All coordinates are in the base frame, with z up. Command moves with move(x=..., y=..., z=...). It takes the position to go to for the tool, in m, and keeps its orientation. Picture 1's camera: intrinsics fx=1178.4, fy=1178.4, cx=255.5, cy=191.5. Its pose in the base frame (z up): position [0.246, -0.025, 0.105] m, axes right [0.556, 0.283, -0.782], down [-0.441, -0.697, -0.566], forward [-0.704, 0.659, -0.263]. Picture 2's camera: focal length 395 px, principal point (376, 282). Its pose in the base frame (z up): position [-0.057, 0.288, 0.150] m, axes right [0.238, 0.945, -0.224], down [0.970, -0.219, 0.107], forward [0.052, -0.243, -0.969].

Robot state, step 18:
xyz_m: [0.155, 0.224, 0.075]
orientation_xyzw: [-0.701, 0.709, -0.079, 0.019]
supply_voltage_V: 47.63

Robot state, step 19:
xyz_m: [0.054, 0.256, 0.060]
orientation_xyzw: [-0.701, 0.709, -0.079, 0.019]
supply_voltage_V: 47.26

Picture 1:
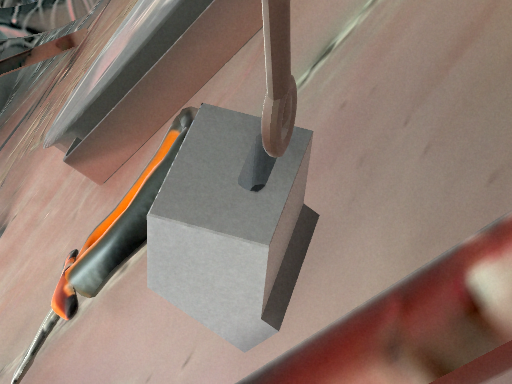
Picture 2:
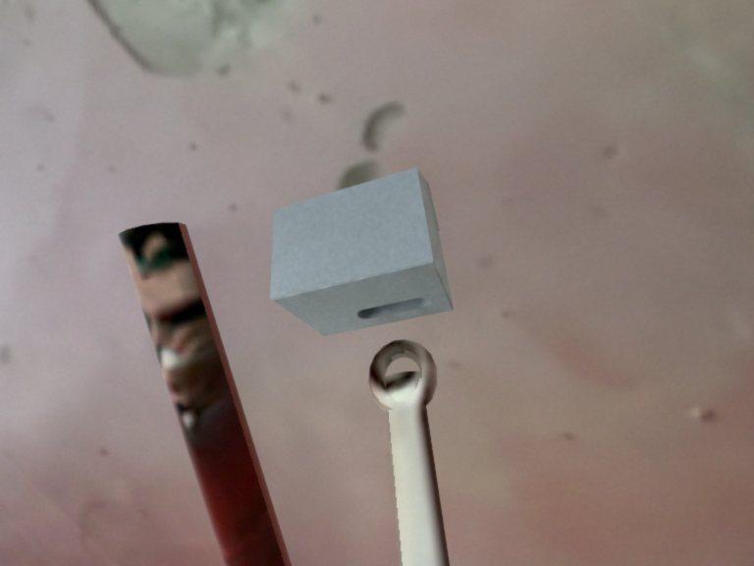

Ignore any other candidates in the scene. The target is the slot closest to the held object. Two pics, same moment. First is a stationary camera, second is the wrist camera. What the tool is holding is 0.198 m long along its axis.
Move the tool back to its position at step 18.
move(x=0.155, y=0.224, z=0.075)

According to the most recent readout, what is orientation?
[-0.701, 0.709, -0.079, 0.019]

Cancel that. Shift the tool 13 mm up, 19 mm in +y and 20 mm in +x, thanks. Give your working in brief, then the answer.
Now at [0.054, 0.256, 0.060]
Move by [0.020, 0.019, 0.013]
x: 0.054 + 0.020 = 0.074
y: 0.256 + 0.019 = 0.275
z: 0.060 + 0.013 = 0.073
Answer: move(x=0.074, y=0.275, z=0.073)

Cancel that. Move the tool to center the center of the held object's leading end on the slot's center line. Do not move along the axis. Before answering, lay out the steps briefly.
Now at [0.054, 0.256, 0.060]
Move by [-0.004, 0.002, 0.006]
x: 0.054 - 0.004 = 0.050
y: 0.256 + 0.002 = 0.258
z: 0.060 + 0.006 = 0.066
Answer: move(x=0.050, y=0.258, z=0.066)
